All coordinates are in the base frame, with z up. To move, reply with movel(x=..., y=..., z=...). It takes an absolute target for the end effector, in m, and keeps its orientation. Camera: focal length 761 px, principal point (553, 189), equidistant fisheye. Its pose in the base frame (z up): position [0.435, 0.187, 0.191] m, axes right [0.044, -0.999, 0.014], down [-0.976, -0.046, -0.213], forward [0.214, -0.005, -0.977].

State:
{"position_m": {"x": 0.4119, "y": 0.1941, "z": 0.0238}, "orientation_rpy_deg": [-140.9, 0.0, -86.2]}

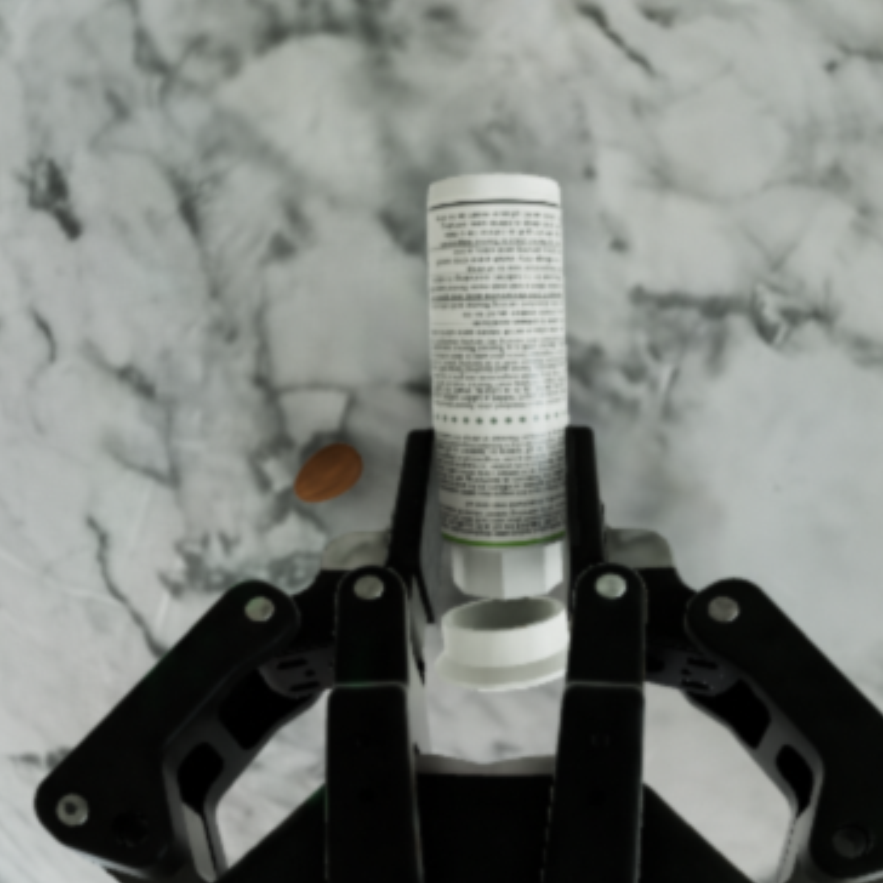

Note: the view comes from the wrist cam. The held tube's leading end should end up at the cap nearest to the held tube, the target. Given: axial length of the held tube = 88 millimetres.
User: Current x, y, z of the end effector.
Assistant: {"x": 0.4119, "y": 0.1941, "z": 0.0238}
